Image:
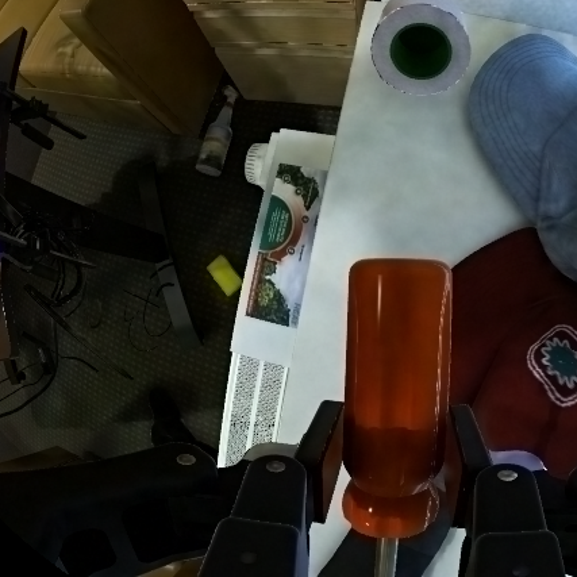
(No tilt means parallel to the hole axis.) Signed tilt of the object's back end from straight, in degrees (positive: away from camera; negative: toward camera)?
+31°
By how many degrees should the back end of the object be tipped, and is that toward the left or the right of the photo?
5°, toward the left.
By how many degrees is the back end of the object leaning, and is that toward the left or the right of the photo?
5°, toward the right.
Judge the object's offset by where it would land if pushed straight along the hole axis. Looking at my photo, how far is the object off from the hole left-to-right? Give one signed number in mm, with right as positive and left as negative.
-2.0 mm
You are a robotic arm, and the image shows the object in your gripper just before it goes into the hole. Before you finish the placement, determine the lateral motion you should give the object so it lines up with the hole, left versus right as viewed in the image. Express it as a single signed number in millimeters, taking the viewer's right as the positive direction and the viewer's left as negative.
+2.0 mm
